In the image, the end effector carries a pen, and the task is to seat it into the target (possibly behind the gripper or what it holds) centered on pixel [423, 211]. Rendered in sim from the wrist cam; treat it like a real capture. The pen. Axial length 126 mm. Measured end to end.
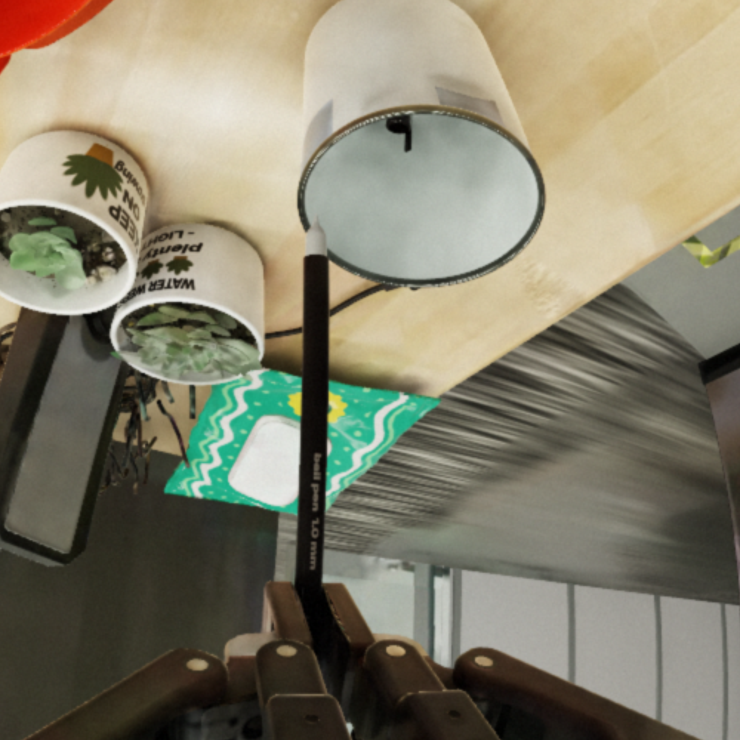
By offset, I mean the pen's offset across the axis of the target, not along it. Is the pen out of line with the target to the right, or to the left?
left

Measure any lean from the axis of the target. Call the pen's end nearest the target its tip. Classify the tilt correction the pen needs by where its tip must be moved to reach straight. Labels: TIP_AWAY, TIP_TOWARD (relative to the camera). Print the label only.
TIP_AWAY

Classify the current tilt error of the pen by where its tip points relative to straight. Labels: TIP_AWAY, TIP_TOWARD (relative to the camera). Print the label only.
TIP_TOWARD

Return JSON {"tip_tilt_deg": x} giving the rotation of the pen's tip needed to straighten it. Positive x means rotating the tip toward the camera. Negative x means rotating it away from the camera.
{"tip_tilt_deg": -18}
